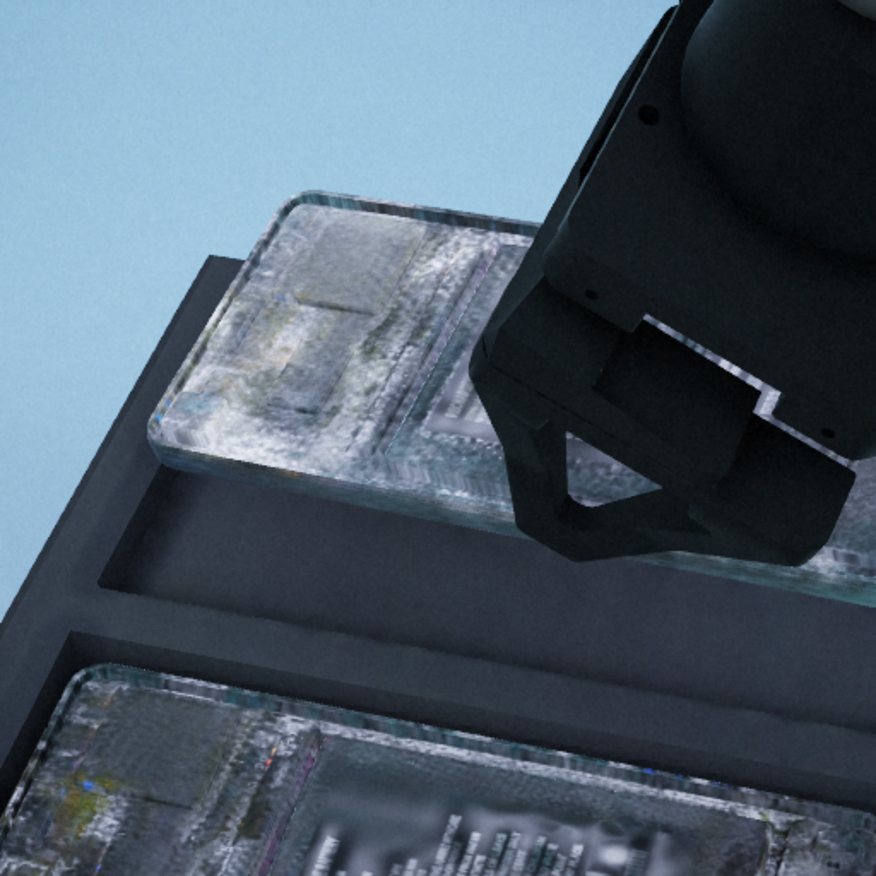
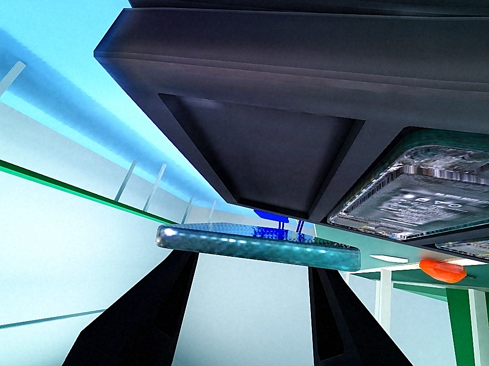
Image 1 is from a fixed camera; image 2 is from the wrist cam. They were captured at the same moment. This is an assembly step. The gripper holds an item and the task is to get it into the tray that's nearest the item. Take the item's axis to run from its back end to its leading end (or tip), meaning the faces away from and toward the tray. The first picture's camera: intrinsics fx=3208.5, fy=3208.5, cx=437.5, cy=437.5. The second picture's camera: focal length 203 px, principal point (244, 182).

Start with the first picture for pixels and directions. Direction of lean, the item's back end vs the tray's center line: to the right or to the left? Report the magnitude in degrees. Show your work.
Leading end at (579, 394)
10 mm back along its center line: (568, 361)
If it were straight, that would be at (579, 357)
The difference has a component of 10.1 px to the left
At about 5.1 px/mm, that's 10.1 / 5.1 = 2.0 mm
Its back end leans asin(2.0 / 10) = 12° that way, so its leading end points to the right
Answer: 12 deg left
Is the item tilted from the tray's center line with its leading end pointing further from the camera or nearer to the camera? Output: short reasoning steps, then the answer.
Leading end at (579, 394)
10 mm back along its center line: (568, 361)
If it were straight, that would be at (579, 357)
The difference has a component of 2.3 px nearer to the camera
At about 3.48 px/mm, that's 2.3 / 3.48 = 0.7 mm
Its back end leans asin(0.7 / 10) = 4° that way, so its leading end points further from the camera
Answer: further
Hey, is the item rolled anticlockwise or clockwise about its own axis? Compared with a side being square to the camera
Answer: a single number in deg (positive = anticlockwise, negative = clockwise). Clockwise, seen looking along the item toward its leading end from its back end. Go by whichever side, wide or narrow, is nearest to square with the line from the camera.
-35
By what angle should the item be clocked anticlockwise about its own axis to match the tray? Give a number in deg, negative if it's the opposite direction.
9
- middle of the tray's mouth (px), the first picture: (578, 521)
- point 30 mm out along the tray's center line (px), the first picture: (577, 416)
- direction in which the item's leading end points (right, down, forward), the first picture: [0.24, 0.65, 0.72]
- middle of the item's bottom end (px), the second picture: (255, 228)
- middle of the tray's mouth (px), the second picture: (266, 184)
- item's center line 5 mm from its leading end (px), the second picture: (254, 235)
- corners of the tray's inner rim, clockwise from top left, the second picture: (157, 93), (372, 110), (308, 219), (238, 203)
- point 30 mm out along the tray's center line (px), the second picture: (257, 220)
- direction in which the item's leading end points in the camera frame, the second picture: [0.11, -0.98, 0.18]
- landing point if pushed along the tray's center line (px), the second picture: (266, 183)
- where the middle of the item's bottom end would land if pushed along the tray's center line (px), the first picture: (580, 521)
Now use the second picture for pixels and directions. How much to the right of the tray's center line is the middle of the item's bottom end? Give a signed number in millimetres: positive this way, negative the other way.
-0.1
